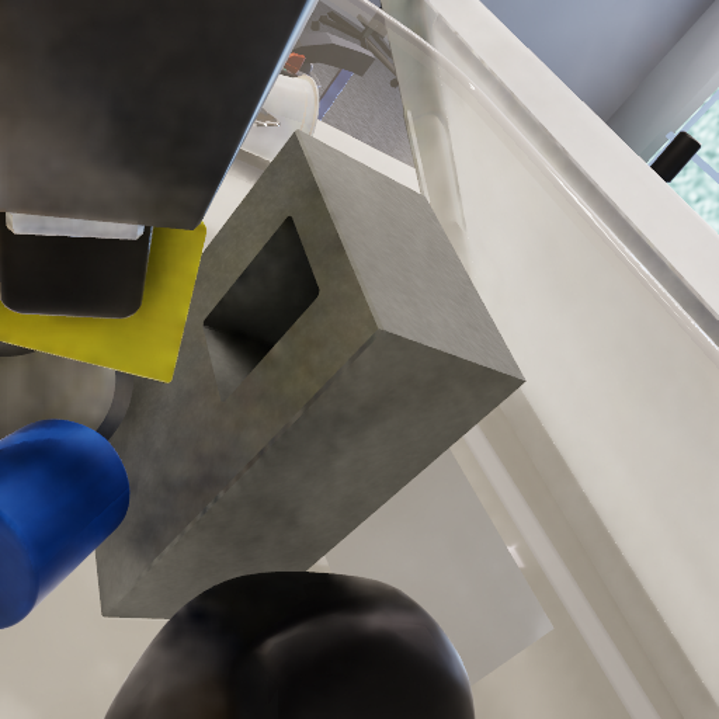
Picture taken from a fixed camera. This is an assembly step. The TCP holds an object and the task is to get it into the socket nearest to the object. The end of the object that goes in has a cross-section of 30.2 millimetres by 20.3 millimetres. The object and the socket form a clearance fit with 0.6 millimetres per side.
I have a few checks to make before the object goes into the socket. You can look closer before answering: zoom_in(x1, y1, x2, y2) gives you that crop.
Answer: zoom_in(80, 160, 420, 500)
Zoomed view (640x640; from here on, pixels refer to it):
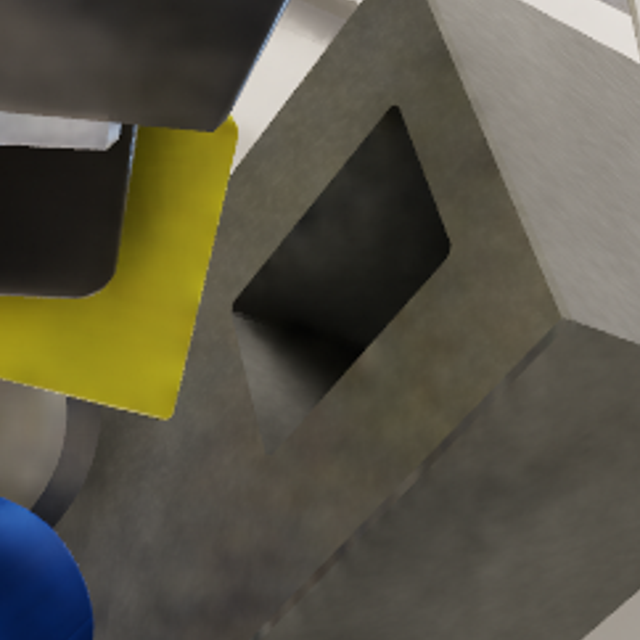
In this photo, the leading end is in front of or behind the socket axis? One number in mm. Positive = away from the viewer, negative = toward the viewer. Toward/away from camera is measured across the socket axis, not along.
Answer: 0.7
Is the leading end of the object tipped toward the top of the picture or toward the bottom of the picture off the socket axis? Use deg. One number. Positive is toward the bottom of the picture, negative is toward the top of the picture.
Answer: -12
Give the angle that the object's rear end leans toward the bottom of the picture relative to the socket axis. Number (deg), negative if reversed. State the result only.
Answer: 12
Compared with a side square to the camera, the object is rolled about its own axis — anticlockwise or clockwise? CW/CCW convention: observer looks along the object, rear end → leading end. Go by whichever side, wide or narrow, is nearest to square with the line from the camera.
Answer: clockwise
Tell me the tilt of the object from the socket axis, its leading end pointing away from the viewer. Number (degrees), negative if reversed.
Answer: -11
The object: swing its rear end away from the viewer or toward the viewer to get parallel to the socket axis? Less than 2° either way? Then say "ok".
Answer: toward
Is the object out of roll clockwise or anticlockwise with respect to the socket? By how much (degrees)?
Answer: 16° anticlockwise
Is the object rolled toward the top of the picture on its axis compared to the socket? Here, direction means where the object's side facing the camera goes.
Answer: yes
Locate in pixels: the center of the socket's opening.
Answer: (331,281)
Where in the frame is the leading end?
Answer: (184,230)
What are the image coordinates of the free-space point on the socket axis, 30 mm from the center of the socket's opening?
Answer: (48,186)
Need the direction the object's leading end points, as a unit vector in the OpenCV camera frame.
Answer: [0.88, 0.07, 0.47]
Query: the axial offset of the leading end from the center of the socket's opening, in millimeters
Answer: 16.3
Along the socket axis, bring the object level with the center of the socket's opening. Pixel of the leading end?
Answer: (328,278)
